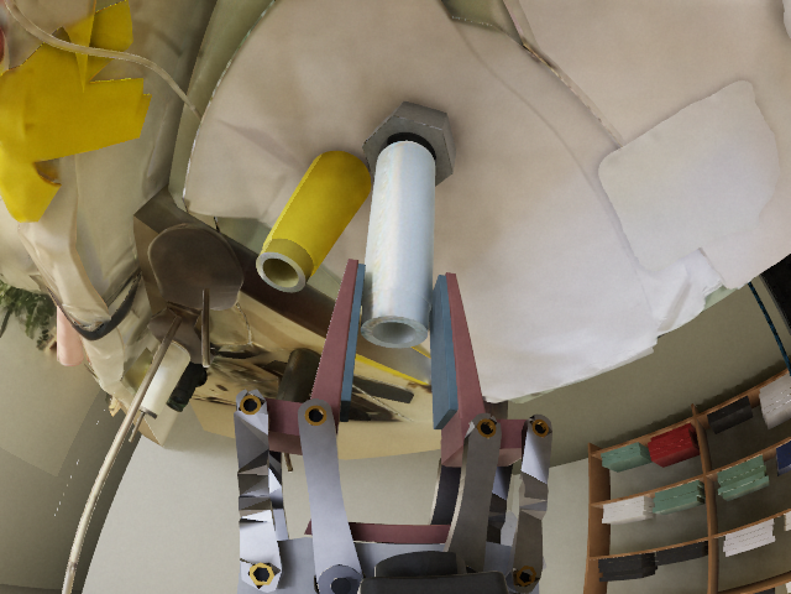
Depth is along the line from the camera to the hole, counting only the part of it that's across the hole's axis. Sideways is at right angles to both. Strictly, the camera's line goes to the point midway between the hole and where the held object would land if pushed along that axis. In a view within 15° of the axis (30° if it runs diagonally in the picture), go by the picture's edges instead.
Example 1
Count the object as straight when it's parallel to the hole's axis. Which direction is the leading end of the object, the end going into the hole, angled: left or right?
left
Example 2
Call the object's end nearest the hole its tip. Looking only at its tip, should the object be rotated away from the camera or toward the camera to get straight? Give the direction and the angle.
Away from the camera, 5°
